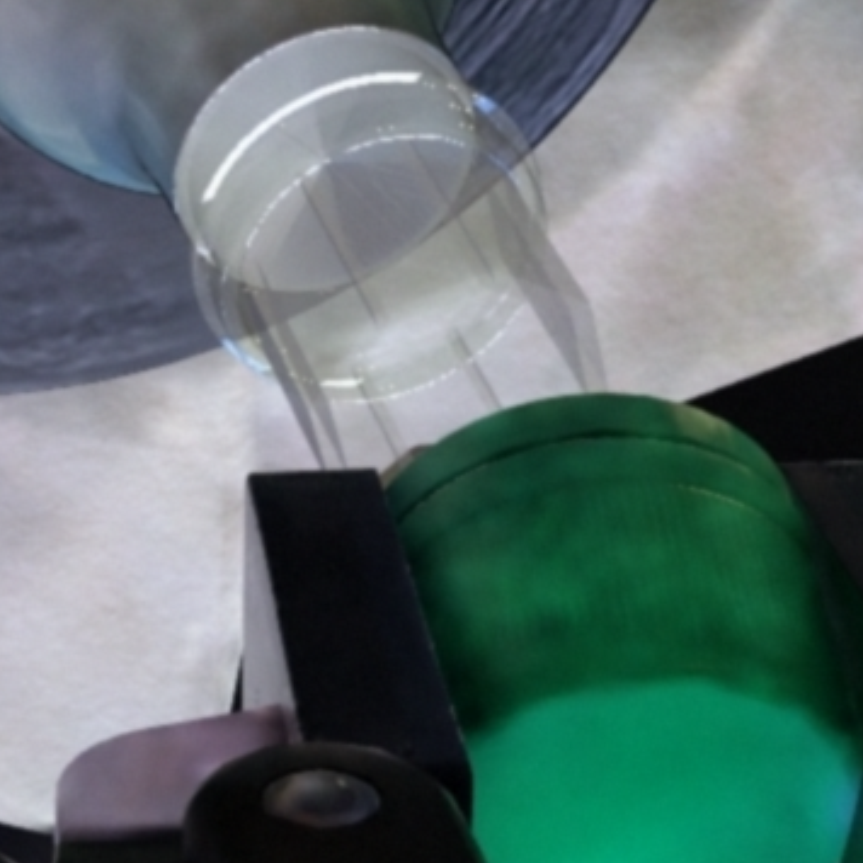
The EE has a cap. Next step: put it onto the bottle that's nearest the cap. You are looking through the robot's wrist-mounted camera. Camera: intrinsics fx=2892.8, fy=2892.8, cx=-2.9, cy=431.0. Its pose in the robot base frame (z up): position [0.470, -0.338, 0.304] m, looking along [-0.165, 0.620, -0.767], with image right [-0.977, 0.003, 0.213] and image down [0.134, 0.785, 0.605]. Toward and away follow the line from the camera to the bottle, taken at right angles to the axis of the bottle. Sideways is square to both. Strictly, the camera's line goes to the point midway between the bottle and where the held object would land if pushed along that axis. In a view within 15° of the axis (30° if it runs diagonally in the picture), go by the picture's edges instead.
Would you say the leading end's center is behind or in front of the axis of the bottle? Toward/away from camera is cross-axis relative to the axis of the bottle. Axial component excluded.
In front
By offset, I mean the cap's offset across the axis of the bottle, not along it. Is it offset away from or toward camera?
Toward
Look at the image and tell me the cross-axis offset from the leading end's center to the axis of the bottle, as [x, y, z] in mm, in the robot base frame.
[-2.7, 8.0, 0.0]
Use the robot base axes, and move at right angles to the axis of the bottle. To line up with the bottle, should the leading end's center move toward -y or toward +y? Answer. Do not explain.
+y
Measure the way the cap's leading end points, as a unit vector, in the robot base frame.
[-0.21, -0.06, -0.98]
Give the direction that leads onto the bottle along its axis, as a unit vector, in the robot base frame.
[0.00, 0.00, -1.00]
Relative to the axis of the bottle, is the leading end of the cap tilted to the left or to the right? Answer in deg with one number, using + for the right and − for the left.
12
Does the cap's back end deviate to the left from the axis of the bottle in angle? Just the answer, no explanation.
Yes
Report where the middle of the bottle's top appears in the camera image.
[460, 403]
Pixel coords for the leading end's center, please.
[573, 555]
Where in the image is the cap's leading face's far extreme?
[645, 688]
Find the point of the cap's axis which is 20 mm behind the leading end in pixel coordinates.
[631, 822]
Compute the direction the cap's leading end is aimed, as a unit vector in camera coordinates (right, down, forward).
[-0.01, -0.67, 0.74]
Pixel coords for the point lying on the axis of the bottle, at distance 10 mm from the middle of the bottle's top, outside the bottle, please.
[513, 497]
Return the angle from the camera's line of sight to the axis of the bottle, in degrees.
43°
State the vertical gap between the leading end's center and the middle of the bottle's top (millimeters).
24.6 mm
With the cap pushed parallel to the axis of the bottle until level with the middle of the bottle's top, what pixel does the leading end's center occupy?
[432, 310]
